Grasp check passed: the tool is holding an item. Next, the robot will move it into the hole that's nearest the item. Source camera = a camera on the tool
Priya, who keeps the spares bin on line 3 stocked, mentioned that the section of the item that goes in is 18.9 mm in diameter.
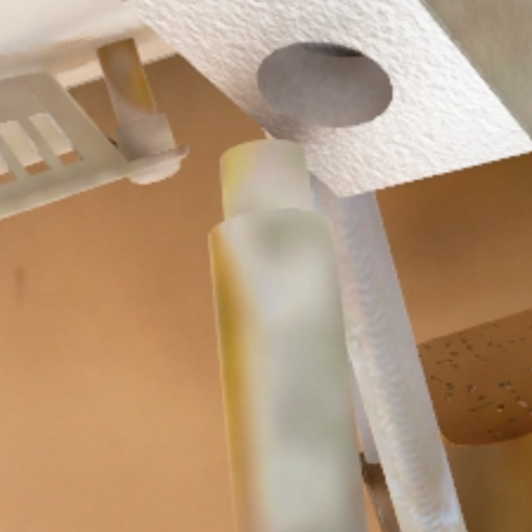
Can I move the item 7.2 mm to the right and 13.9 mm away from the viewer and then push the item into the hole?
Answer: Not yet. That move goes the wrong way. Swing the item's rear end 15° to the left and 9° toward the viewer, pivoting on its leading end. Move the item 7.2 mm to the right and 13.9 mm toward the viewer. Then push it straight in.
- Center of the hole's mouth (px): (324,87)
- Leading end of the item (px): (262,157)
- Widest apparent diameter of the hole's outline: 137 px
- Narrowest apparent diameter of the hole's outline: 84 px
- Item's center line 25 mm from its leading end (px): (278,313)
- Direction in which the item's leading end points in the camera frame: [-0.10, -0.98, 0.17]
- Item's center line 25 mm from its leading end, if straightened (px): (235,302)
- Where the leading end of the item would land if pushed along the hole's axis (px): (267,132)
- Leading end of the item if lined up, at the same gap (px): (319,114)
